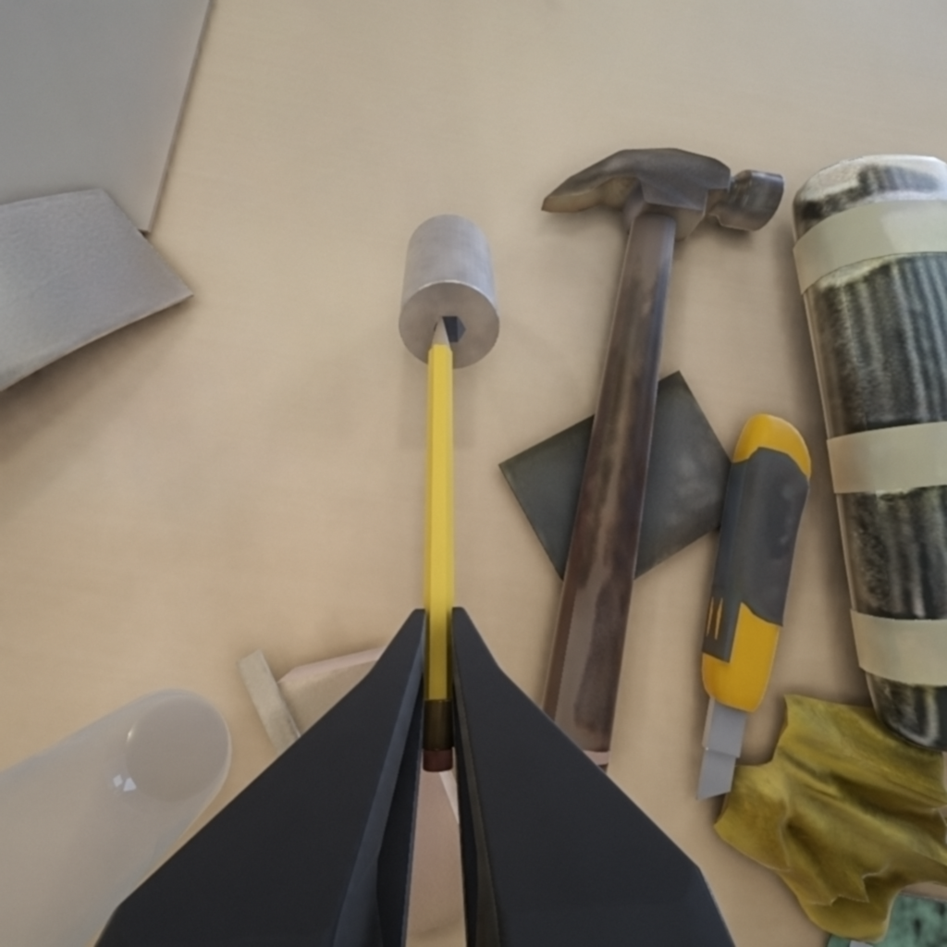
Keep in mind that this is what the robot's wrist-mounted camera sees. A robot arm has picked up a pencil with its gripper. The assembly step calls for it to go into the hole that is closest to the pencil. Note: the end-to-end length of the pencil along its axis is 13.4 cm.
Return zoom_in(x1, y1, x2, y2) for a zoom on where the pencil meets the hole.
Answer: zoom_in(370, 240, 500, 370)
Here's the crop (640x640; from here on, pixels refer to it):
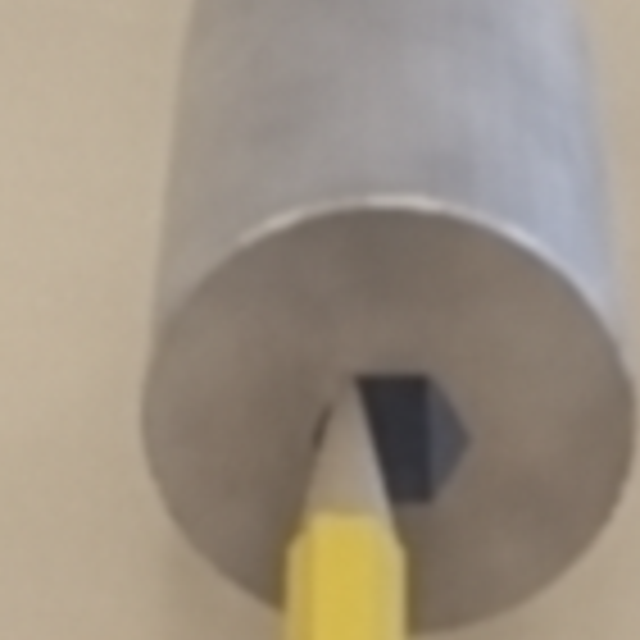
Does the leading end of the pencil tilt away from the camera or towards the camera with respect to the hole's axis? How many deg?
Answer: 13° towards
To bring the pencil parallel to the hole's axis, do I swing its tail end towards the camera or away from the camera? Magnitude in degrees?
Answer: 13° towards
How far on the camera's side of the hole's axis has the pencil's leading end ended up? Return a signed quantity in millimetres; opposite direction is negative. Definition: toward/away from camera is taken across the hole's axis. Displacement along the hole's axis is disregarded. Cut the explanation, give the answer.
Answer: 7.0
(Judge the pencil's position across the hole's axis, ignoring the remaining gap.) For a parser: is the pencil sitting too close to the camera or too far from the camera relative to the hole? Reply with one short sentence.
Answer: It is too close to the camera.
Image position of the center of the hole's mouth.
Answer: [391, 440]
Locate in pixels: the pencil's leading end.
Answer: [347, 372]
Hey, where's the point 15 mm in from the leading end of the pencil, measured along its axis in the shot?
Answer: [345, 537]
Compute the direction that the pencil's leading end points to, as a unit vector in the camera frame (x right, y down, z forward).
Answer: [-0.03, -0.91, 0.41]
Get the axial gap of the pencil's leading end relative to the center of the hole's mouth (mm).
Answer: 2.2
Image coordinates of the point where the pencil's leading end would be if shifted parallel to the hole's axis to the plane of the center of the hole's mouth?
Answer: [347, 355]
